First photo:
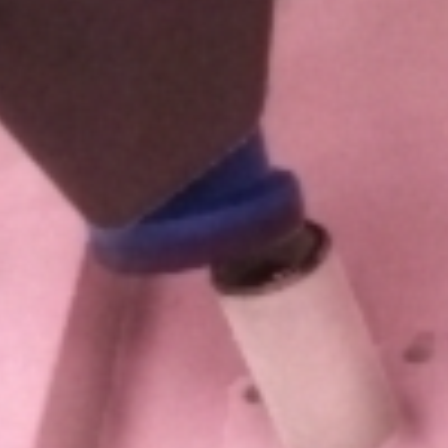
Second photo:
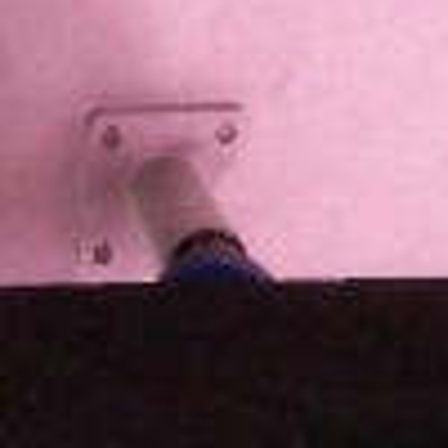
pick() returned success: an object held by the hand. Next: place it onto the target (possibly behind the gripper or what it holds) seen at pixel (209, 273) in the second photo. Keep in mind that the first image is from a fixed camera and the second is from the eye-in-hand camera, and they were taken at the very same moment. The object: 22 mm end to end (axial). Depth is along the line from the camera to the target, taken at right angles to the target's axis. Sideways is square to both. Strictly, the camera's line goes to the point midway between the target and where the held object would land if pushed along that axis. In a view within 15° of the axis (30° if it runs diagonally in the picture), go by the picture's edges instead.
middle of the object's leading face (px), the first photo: (200, 243)
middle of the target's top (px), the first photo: (266, 252)
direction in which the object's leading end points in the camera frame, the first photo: [0.23, 0.96, 0.14]
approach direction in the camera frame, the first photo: [0.42, 0.83, 0.36]
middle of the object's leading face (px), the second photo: (215, 325)
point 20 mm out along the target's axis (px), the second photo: (282, 403)
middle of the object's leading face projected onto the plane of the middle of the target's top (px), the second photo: (208, 311)
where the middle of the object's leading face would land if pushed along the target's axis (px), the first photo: (212, 269)
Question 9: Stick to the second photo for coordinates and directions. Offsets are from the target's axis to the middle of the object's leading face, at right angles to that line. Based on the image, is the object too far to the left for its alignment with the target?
Yes
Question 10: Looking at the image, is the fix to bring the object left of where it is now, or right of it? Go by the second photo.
The fix is to bring it right.
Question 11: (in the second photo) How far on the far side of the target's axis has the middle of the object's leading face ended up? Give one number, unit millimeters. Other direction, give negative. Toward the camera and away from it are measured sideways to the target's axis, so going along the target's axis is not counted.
3.4
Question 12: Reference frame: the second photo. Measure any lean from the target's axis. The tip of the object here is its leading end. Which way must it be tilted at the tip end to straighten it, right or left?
left
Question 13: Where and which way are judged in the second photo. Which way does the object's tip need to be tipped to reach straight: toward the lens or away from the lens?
Toward the lens, by 15°.
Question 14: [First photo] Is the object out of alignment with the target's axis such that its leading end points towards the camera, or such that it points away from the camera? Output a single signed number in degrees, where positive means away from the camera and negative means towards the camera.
-15
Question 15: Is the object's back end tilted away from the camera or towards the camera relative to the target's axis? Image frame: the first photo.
away
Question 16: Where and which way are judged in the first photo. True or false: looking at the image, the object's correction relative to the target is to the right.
True
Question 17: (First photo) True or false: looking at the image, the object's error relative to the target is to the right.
False
